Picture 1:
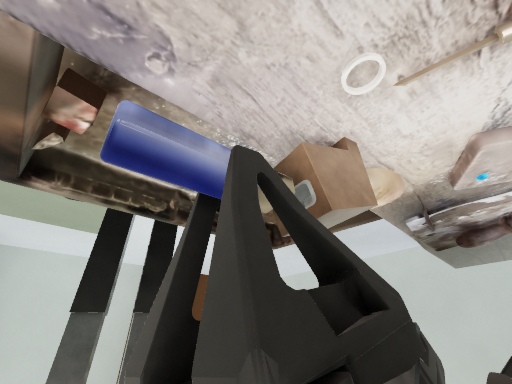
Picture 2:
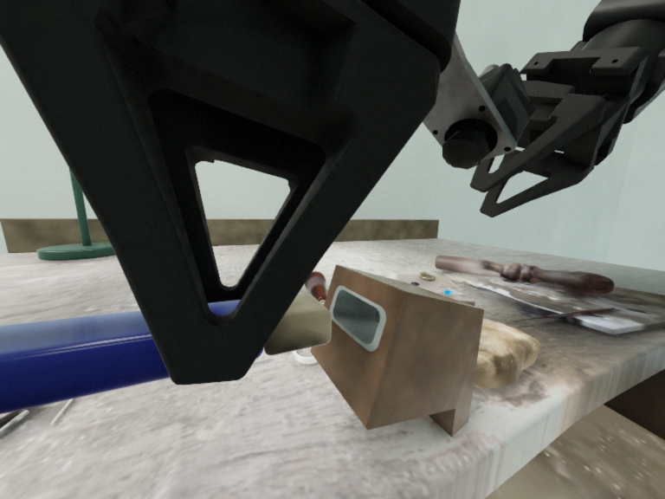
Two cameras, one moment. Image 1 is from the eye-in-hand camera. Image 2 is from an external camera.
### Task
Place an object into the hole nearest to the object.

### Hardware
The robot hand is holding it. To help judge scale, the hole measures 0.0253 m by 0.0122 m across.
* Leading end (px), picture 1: [279, 196]
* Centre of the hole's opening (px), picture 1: [293, 201]
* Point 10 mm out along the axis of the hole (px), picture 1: [281, 202]
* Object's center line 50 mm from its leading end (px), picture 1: [192, 160]
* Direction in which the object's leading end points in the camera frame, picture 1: [0.77, 0.30, 0.57]
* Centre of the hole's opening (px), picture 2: [353, 314]
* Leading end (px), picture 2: [320, 315]
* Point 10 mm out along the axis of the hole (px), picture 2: [330, 311]
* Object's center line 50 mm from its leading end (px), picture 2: [131, 343]
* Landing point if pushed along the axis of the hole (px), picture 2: [347, 318]
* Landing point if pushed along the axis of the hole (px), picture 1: [294, 196]
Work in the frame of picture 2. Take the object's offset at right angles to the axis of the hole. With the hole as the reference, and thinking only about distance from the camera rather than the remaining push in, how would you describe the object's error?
Further from the camera than the target
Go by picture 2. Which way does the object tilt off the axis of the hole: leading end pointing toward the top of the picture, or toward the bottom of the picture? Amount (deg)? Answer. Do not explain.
Up, 13°
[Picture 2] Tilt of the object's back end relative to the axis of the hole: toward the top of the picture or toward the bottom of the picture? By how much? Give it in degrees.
Down, 13°
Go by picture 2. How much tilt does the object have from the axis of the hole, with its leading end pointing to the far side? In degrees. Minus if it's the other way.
-12
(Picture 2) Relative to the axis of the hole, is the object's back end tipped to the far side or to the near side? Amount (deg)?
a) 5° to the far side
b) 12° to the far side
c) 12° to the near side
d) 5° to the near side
b
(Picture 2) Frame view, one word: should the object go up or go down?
up
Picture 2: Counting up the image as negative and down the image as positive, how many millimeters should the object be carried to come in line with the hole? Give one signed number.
-1.7 mm
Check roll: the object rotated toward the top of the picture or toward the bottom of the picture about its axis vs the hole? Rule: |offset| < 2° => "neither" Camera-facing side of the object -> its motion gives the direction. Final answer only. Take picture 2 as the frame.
Up
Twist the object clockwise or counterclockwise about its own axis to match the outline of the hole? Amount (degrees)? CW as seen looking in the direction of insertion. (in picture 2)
Clockwise, 4°
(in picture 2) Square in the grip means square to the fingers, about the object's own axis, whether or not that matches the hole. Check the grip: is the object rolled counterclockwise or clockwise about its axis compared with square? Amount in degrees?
Counterclockwise, 1°
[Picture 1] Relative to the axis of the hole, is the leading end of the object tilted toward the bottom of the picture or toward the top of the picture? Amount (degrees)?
Down, 18°
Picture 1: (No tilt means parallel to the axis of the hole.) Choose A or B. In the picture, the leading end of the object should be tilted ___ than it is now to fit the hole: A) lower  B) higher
B
